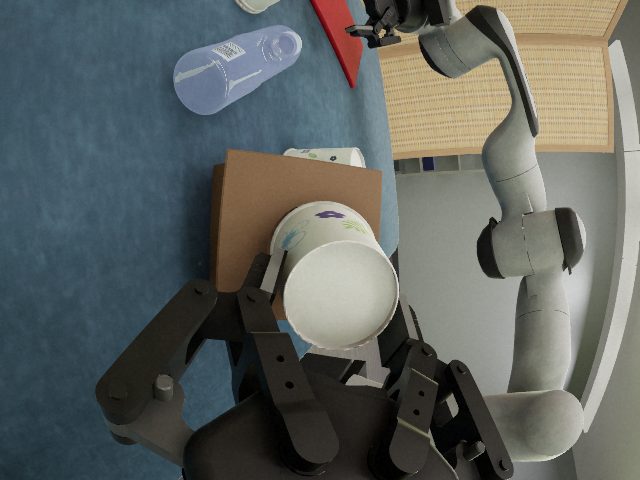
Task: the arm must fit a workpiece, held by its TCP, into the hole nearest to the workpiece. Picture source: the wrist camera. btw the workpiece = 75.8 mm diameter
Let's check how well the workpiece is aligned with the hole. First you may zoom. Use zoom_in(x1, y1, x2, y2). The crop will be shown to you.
zoom_in(230, 170, 450, 390)
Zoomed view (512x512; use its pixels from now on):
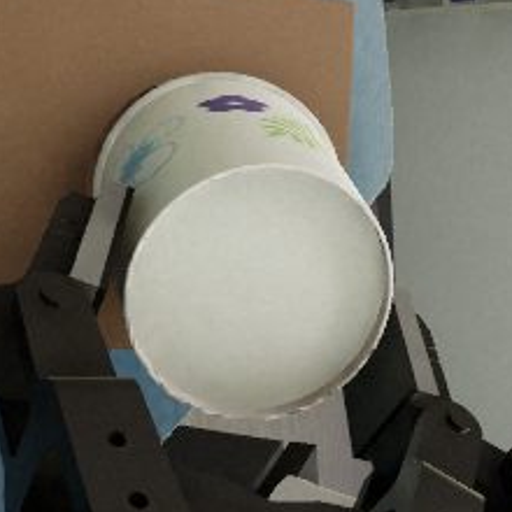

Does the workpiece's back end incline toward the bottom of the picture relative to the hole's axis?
Yes

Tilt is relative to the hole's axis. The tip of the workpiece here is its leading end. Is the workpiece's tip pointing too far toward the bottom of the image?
No

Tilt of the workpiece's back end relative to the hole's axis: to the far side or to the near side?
Near side

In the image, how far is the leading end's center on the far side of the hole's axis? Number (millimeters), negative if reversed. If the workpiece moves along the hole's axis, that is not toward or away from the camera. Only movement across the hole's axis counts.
-0.2

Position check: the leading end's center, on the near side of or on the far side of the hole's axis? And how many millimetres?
0.2 mm to the near side

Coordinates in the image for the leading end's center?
(218, 194)

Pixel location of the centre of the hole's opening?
(203, 193)

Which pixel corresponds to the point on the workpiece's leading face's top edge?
(239, 71)

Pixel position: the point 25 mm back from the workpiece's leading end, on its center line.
(227, 216)

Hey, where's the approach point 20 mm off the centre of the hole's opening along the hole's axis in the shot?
(224, 196)

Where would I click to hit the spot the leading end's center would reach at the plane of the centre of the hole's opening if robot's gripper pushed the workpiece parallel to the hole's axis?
(202, 192)
